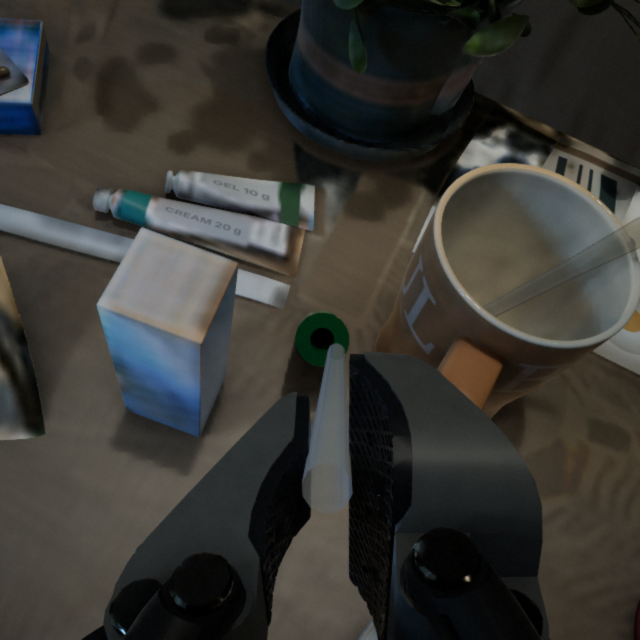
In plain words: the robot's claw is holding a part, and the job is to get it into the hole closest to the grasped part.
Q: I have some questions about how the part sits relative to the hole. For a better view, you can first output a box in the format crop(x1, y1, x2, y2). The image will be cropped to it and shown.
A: crop(280, 290, 380, 390)
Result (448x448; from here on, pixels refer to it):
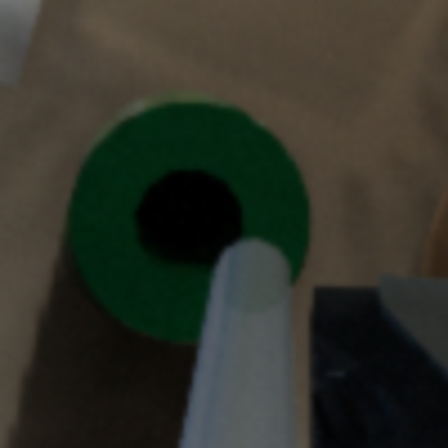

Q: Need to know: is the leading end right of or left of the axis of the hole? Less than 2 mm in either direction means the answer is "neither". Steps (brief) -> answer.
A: Leading end at [252, 276], hole at [189, 223]
Gap along the axis ≈ 17.9 mm
Pushed straight in, it lands at [244, 261]
Its miss has a component of 55.2 px right
Scale that way ≈ 9.18 px/mm
Offset = 55.2 / 9.18 = 6.0 mm
Final answer: Right

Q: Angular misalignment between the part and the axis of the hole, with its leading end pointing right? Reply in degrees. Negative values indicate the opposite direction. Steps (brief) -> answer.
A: Leading end at [252, 276]
50 mm back along its center line: [248, 342]
If it were straight, that would be at [280, 333]
The difference has a component of 32.4 px left
At about 11.83 px/mm, that's 32.4 / 11.83 = 2.7 mm
Its tail end leans asin(2.7 / 50) = 3° that way, so its leading end points right
Final answer: +3

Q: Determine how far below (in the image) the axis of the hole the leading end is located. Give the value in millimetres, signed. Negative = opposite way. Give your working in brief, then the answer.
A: Leading end at [252, 276], hole at [189, 223]
Gap along the axis ≈ 17.9 mm
Pushed straight in, it lands at [244, 261]
Its miss has a component of 38.2 px down in the image
Scale that way ≈ 9.16 px/mm
Offset = 38.2 / 9.16 = 4.2 mm
Final answer: +4.2

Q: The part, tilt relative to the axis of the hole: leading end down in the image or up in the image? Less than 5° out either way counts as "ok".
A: ok

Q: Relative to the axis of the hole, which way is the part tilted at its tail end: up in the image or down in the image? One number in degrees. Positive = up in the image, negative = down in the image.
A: -1

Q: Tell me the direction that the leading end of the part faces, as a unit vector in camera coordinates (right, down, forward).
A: [0.03, -0.06, 1.00]

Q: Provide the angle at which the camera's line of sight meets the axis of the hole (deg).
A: 5°
